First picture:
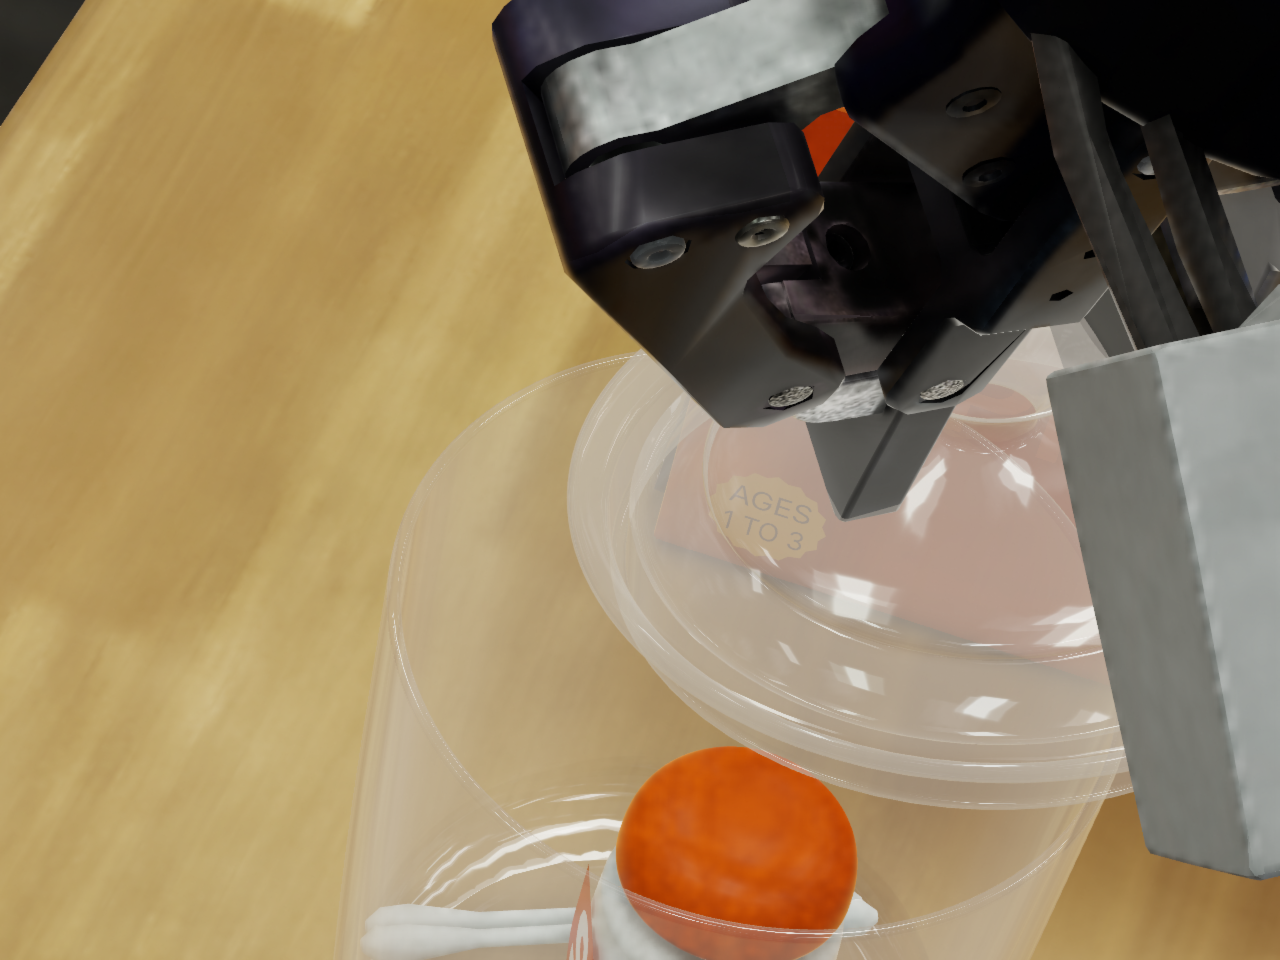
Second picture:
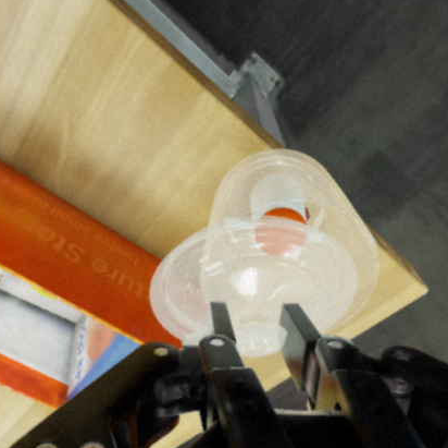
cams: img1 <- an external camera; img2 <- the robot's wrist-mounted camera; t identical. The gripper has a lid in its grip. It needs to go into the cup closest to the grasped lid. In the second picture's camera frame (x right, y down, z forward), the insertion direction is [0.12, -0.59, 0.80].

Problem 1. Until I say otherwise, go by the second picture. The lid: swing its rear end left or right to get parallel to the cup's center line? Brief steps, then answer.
Leading end at (248,283)
30 mm back along its center line: (254,335)
If it were straight, that would be at (250,325)
The difference has a component of 2.6 px right
At about 2.39 px/mm, that's 2.6 / 2.39 = 1.1 mm
Its rear end leans asin(1.1 / 30) = 2° that way, so its leading end points left
Answer: left
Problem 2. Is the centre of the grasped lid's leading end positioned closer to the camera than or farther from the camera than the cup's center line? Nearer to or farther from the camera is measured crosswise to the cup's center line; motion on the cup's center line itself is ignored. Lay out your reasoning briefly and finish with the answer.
The second picture: leading end at (248,283), cup at (286,279)
The first picture: leading end at (969,567), cup at (763,627)
Let g be the gap along the axis, d the offset away from the second picture's camera, and s the offset to the right in the second picture
s ≈ -18.5 mm
In the second picture it looks -1.4 mm out along the axis: 0.59 g + 0.81 d + 0.06 s = -1.4
In the first picture it looks 20.8 mm across the axis (right is positive): -0.71 d - 0.7 s = 20.8
Solving: g = 14.7 mm, d = -11.1 mm
Answer: closer
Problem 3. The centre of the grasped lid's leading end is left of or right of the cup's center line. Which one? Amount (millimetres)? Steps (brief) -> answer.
Leading end at (248,283), cup at (286,279)
Gap along the axis ≈ 14.5 mm
Pushed straight in, it lands at (247,267)
Its miss has a component of 36.8 px left
Scale that way ≈ 1.99 px/mm
Offset = 36.8 / 1.99 = 18.5 mm
Answer: left, 18.5 mm
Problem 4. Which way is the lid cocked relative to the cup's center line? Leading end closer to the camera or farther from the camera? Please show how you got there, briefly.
Leading end at (248,283)
30 mm back along its center line: (254,335)
If it were straight, that would be at (250,325)
The difference has a component of 11.7 px farther from the camera
At about 1.75 px/mm, that's 11.7 / 1.75 = 6.7 mm
Its rear end leans asin(6.7 / 30) = 13° that way, so its leading end points closer to the camera
Answer: closer
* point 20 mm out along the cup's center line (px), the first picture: (796,518)
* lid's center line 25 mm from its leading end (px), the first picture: (983,397)
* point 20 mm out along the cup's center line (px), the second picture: (290,304)
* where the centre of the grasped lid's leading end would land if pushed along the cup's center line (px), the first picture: (941,644)
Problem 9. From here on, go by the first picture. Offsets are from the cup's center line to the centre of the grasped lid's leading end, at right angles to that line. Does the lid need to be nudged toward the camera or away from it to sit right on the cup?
Toward it
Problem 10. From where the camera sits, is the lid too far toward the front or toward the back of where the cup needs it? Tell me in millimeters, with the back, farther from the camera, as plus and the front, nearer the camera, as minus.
+6.1 mm
